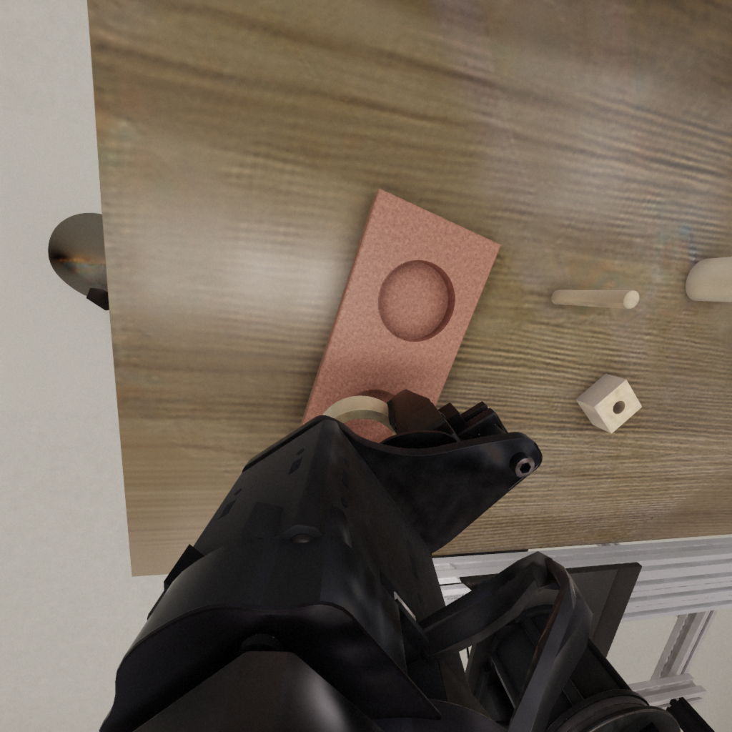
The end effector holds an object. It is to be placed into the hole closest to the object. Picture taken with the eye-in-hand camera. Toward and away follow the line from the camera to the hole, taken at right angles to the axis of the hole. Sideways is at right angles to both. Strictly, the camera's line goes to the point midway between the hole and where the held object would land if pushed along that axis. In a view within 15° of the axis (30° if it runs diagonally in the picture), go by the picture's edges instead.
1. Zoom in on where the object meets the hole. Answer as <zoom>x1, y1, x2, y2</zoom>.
<zoom>230, 320, 430, 520</zoom>
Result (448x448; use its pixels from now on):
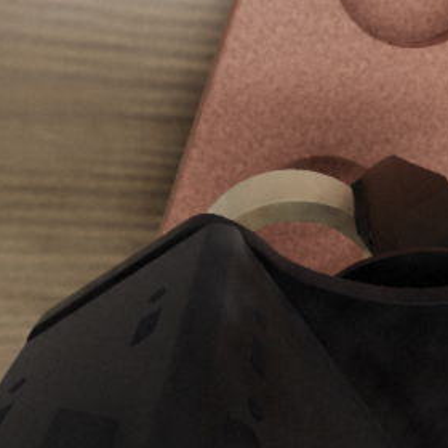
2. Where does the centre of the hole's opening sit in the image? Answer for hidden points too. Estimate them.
(317, 234)
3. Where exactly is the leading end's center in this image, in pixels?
(290, 256)
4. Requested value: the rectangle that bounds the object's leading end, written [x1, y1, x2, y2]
[193, 168, 384, 337]
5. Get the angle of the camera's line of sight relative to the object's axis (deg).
30
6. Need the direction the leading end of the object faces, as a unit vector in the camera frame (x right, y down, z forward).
[-0.07, -0.29, 0.95]
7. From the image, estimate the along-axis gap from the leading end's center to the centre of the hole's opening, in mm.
33
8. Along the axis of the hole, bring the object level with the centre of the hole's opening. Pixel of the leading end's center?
(269, 196)
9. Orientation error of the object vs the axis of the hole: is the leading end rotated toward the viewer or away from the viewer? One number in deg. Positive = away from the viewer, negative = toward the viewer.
0
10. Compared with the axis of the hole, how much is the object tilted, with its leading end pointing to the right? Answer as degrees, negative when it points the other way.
7
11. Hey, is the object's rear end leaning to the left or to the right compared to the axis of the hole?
left
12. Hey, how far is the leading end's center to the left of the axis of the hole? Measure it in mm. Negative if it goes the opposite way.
8
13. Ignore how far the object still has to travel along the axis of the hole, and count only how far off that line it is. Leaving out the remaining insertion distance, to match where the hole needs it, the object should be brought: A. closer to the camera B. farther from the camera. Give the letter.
B
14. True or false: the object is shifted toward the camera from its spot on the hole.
True
